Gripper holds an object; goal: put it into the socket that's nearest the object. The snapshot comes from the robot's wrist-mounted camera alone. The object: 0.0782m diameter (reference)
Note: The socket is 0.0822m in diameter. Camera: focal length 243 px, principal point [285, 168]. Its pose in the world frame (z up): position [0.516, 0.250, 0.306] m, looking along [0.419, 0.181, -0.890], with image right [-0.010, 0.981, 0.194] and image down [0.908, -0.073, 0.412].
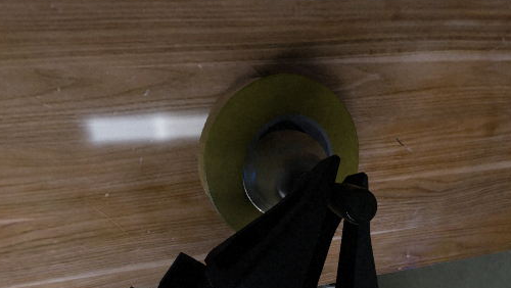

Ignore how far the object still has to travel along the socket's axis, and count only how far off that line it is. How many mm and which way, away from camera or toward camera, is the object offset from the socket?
7.3 mm toward the camera.

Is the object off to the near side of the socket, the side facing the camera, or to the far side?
near
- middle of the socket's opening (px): [293, 164]

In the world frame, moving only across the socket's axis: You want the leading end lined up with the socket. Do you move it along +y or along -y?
+y

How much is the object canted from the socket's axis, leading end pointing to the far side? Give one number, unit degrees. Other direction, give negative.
15

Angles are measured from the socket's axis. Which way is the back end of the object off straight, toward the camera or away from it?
Toward the camera, by 15°.
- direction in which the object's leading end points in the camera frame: [-0.20, -0.07, 0.98]
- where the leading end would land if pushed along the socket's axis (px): [282, 172]
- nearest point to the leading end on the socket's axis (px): [298, 165]
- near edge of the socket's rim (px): [253, 149]

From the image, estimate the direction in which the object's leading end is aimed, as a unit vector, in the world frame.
[0.35, -0.02, -0.94]

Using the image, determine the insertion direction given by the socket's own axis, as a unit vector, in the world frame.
[0.23, -0.25, -0.94]

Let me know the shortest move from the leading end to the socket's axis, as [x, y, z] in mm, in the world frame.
[-5.8, 10.7, -4.3]
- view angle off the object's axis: 14°
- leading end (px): [287, 174]
